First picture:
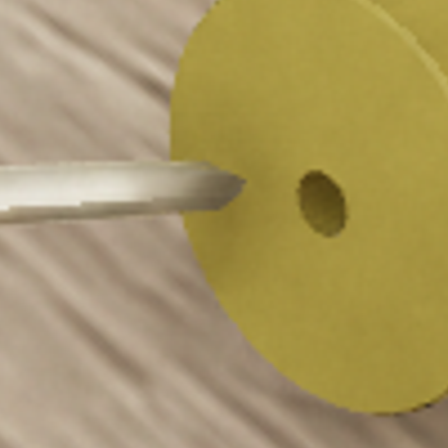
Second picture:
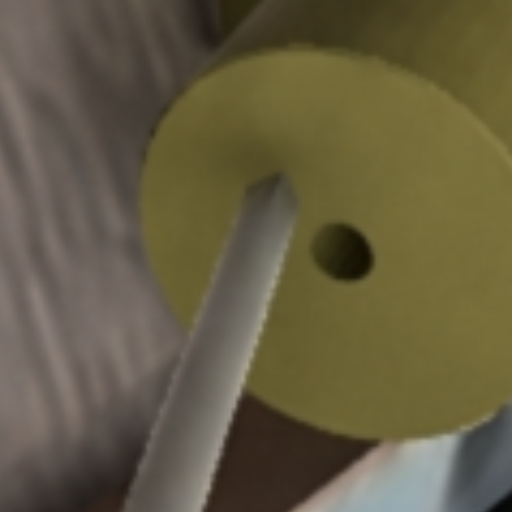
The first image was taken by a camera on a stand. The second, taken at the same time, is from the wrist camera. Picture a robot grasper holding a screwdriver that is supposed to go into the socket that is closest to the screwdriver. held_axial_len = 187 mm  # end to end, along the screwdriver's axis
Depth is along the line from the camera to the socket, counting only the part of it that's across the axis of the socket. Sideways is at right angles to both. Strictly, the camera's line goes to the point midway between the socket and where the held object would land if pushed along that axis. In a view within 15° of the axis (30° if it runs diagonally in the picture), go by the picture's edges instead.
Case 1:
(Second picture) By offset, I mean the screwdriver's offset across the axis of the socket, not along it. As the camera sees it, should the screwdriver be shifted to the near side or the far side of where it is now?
the far side
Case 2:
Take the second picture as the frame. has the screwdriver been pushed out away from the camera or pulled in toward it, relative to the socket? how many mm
pulled in toward the camera, 3.7 mm
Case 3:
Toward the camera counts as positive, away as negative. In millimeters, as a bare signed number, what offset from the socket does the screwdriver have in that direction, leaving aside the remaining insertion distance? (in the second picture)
3.7
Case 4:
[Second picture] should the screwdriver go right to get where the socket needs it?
yes
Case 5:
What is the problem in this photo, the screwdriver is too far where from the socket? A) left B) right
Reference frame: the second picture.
A
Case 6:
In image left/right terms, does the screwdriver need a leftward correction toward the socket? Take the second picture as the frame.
No
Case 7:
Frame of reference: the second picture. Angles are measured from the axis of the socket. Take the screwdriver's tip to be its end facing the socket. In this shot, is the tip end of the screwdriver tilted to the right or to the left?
It's tilted to the left.
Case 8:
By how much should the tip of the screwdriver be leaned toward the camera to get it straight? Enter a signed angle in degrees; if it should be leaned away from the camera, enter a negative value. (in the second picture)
16°
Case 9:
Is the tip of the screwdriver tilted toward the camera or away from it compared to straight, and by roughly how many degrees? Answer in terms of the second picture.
Away from the camera, 16°
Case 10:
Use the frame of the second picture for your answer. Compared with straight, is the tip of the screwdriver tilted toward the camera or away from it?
The tip is tilted 16° away from the camera.
